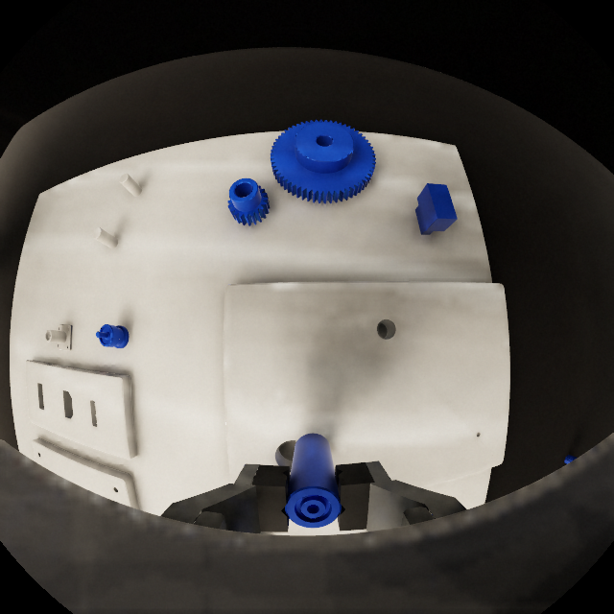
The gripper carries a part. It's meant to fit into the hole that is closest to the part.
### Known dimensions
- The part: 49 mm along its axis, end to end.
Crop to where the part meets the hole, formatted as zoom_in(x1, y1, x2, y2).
zoom_in(250, 410, 380, 540)
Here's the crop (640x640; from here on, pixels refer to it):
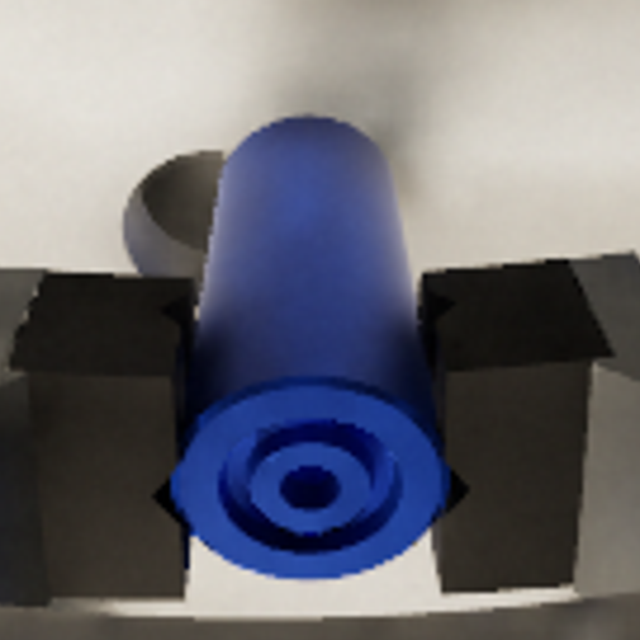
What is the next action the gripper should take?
Shift the part 8 mm left and 5 mm away from the camera. Then guide it straight in.
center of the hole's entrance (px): (213, 232)
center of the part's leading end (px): (307, 192)
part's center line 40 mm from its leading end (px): (309, 411)
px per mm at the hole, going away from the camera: 9.3
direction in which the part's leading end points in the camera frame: [0.02, 0.14, 0.99]
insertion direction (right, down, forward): [0.00, 0.16, 0.99]
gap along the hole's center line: 0 mm
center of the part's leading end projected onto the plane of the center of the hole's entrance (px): (307, 190)
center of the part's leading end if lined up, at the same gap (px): (213, 233)
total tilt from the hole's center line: 1°
